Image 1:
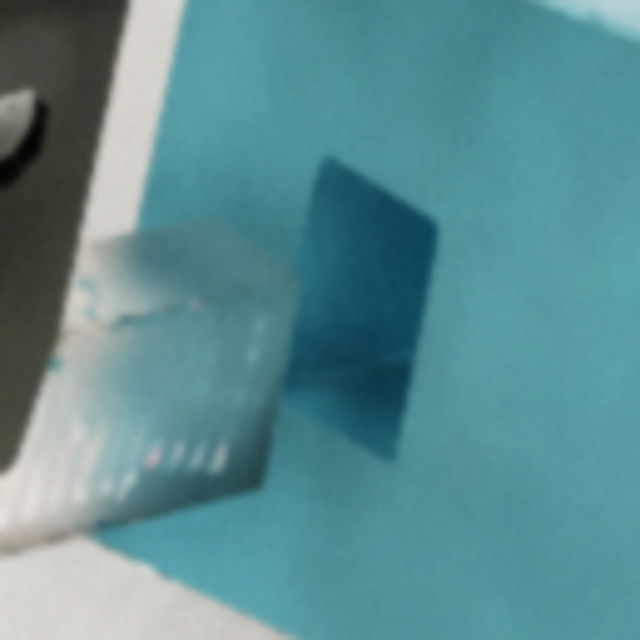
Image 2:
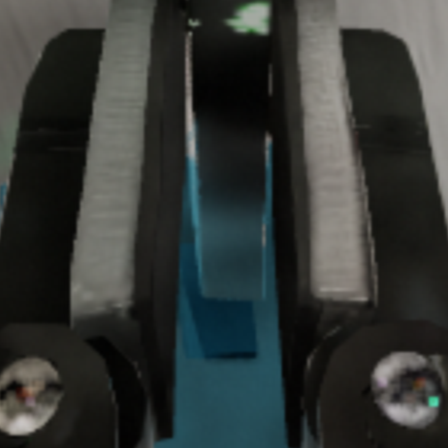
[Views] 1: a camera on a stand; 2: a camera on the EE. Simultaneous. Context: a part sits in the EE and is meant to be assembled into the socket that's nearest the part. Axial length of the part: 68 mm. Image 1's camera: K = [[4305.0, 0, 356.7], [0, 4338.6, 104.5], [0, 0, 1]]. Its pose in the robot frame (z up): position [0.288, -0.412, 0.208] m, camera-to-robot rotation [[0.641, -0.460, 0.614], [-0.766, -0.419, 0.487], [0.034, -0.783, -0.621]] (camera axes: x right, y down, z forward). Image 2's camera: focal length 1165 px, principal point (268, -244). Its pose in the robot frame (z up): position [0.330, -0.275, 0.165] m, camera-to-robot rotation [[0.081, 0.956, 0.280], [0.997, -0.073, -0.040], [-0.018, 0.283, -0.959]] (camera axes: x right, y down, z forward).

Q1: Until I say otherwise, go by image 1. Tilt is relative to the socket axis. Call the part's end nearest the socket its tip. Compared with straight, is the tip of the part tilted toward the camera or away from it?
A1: The tip is tilted 6° toward the camera.
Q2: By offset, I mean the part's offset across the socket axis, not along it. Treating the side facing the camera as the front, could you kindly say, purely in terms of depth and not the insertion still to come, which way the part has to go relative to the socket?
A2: Toward the front
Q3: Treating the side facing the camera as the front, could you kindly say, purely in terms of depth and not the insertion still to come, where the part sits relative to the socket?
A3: Behind it
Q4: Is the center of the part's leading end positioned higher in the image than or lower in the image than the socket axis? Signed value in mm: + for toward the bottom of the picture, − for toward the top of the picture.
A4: 0.9
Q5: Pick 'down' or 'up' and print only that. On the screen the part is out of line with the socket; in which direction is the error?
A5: down
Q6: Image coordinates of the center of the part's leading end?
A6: (240, 350)
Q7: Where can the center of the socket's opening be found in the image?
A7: (357, 308)
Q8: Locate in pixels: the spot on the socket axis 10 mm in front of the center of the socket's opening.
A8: (258, 331)
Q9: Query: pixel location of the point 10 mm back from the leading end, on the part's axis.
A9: (121, 374)
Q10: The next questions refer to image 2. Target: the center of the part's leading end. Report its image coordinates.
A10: (227, 250)
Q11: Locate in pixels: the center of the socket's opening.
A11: (213, 299)
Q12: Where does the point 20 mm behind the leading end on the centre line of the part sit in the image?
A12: (225, 160)
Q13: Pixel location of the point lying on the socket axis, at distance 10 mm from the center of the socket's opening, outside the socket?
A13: (204, 263)
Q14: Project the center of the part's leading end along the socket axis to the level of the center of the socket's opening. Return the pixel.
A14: (233, 275)
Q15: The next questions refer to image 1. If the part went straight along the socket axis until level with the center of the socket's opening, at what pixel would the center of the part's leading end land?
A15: (311, 334)
